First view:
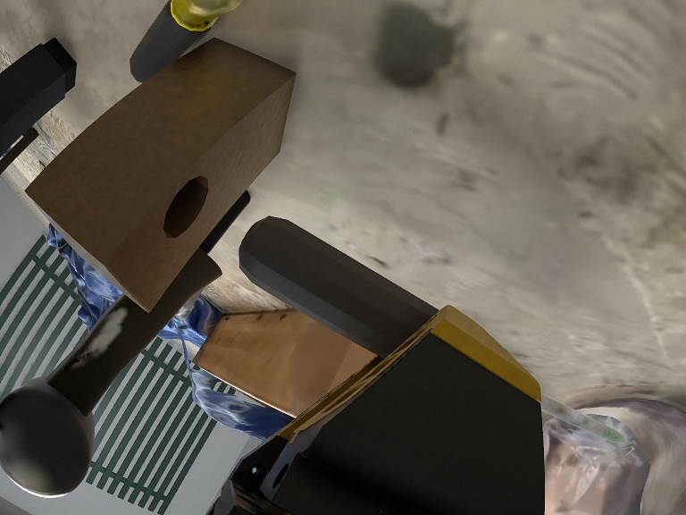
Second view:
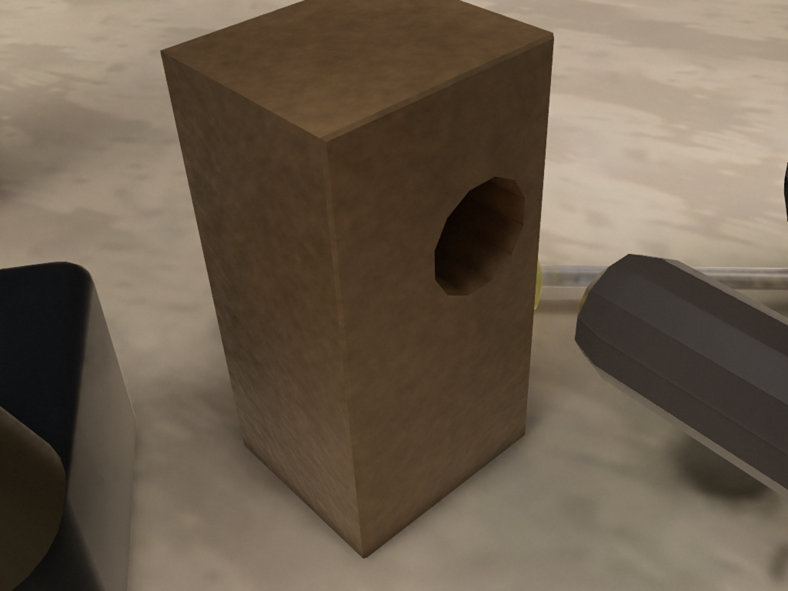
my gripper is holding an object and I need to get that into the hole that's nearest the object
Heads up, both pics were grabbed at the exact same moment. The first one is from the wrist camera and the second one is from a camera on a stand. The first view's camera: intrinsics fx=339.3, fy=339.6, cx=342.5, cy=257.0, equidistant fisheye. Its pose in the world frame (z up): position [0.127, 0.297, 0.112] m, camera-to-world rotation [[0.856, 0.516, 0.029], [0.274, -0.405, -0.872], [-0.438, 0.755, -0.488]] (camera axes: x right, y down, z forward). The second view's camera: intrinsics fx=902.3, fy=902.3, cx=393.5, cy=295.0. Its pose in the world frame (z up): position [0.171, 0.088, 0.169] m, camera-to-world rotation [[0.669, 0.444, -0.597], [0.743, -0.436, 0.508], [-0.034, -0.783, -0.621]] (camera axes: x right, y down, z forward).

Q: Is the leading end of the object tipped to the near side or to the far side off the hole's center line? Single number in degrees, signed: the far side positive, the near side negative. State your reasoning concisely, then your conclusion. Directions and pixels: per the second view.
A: If it were straight, the object would be seen about 64° from end-on
It's seen about 65° from end-on
Its tail end leans 65 - 64 = 1° to the far side, so its leading end points to the near side
So: -1

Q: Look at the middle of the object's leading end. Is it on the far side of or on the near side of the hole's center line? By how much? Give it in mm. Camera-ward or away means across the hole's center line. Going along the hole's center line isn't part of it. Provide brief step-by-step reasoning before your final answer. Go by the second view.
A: The second view: leading end at (597, 296), hole at (481, 238)
The first view: leading end at (247, 237), hole at (186, 207)
Let g be the gap along the axis, d the offset away from the second view's camera, and s the offset downward in the second view
s ≈ -1.0 mm
In the second view it looks 23.1 mm out along the axis: 0.83 g + 0.56 d = 23.1
In the first view it looks -2.6 mm across the axis (down is positive): -0.91 d - 0.41 s = -2.6
Solving: g = 25.6 mm, d = 3.3 mm
So: far side, 3.3 mm

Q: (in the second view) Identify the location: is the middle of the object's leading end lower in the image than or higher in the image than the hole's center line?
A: higher

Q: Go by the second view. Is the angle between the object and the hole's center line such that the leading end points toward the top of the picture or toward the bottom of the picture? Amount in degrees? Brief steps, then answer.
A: Leading end at (597, 296)
30 mm back along its center line: (749, 382)
If it were straight, that would be at (750, 380)
The difference has a component of 1.6 px toward the bottom of the picture
At about 6.36 px/mm, that's 1.6 / 6.36 = 0.3 mm
Its tail end leans asin(0.3 / 30) = 1° that way, so its leading end points toward the top of the picture
So: up, 1°
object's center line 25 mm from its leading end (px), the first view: (313, 276)
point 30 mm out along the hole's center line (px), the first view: (255, 251)
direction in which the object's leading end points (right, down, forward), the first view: [-0.86, -0.50, -0.03]
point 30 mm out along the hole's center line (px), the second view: (607, 308)
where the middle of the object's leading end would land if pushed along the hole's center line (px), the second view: (491, 238)
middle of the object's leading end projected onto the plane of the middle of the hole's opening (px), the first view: (188, 199)
